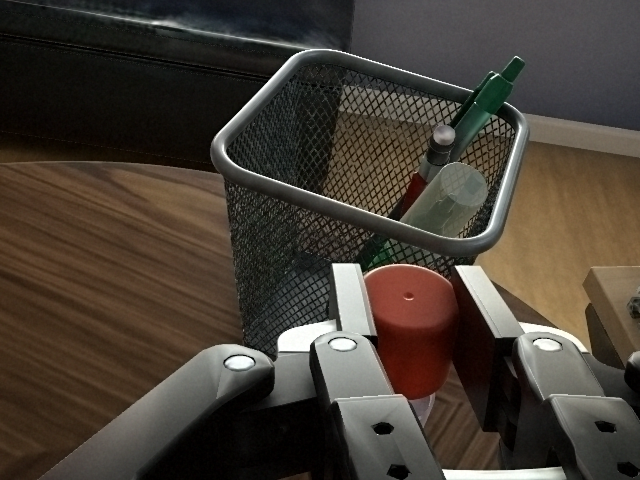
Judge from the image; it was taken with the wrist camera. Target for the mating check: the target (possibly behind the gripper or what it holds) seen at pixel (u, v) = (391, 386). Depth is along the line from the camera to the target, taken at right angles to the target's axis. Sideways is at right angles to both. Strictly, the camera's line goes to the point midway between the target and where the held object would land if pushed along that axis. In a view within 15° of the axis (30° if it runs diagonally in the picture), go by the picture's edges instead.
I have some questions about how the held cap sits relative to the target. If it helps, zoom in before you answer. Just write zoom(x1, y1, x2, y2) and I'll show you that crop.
zoom(290, 280, 480, 470)
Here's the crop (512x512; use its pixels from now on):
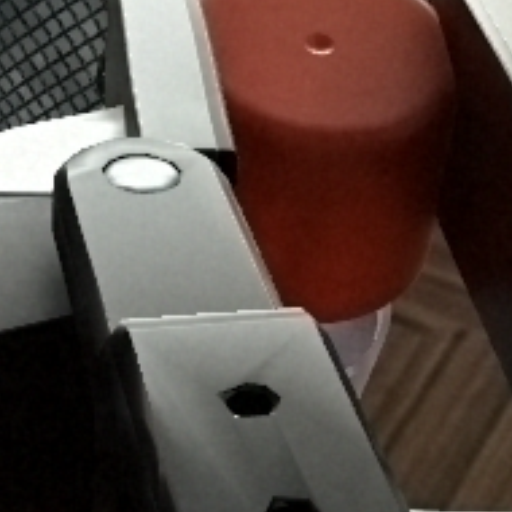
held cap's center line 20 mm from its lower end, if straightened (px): (340, 74)
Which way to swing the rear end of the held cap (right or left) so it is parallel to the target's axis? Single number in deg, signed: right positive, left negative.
6.8
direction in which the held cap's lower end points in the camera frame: [-0.05, 0.80, 0.60]
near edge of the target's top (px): (240, 380)
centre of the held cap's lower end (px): (289, 216)
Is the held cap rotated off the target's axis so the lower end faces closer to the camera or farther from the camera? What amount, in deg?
closer, 3.6°
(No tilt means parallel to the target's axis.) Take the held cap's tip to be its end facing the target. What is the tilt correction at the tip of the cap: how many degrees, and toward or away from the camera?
3.6° away from the camera
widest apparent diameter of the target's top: 243 px
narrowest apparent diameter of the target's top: 190 px
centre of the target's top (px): (274, 286)
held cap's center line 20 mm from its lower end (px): (317, 56)
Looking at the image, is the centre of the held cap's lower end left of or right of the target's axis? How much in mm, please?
left, 1 mm
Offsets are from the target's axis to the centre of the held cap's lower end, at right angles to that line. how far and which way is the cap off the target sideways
1 mm left
